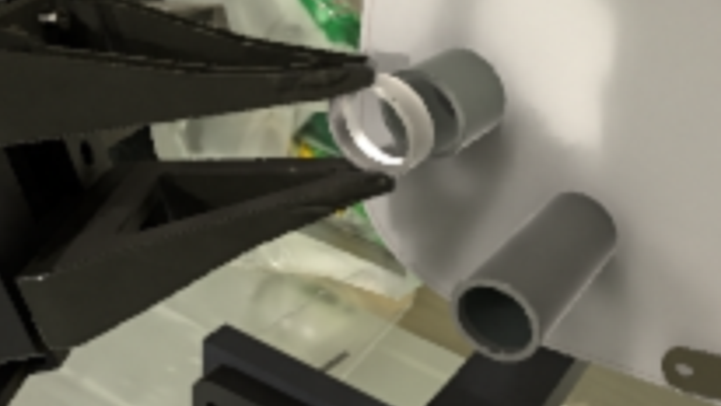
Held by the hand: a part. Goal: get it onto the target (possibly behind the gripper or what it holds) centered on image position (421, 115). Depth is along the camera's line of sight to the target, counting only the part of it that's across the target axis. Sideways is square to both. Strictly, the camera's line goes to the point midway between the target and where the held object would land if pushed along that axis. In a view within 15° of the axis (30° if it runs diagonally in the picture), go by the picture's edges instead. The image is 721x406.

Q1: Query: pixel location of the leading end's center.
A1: (390, 120)
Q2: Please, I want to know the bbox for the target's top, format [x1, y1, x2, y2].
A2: [378, 68, 464, 159]
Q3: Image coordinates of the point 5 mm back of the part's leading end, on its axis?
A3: (378, 127)
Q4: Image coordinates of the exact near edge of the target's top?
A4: (455, 97)
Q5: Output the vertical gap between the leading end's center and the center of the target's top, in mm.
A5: 6.2
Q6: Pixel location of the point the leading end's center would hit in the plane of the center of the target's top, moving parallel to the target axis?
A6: (405, 112)
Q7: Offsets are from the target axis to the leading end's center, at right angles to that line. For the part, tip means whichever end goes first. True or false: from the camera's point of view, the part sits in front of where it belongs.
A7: False
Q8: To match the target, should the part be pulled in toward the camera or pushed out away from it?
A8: Pulled in
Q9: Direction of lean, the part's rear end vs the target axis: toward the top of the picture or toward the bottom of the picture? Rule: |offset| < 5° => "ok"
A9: ok
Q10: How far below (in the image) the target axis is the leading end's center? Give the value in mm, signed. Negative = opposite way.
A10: -2.7
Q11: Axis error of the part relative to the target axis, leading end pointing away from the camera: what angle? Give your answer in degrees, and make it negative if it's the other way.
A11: -1
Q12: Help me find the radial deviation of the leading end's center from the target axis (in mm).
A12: 4.8
